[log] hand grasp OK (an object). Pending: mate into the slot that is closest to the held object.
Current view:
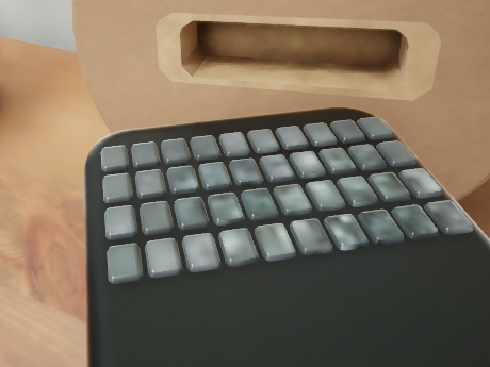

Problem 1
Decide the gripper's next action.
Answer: Swing the object's tail end 27 degrees left, pivoting on its leading end. Turn it 2 degrees counterclockwise, as seen from its tail end. Move the object 5 mm right and 3 mm closer to the camera. Then push it straight in.
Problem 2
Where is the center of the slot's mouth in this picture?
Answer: [286, 55]
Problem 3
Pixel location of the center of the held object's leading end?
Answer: [231, 139]
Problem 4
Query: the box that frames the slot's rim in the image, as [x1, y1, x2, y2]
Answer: [180, 20, 408, 90]
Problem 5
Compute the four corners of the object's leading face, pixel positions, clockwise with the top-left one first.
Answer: [103, 127], [353, 100], [343, 149], [109, 177]
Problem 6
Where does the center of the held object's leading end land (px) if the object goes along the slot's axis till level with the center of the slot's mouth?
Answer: [265, 57]
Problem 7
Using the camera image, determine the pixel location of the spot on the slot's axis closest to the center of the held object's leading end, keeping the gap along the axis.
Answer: [259, 137]
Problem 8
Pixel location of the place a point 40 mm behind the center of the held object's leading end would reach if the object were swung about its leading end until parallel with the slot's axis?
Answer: [168, 288]
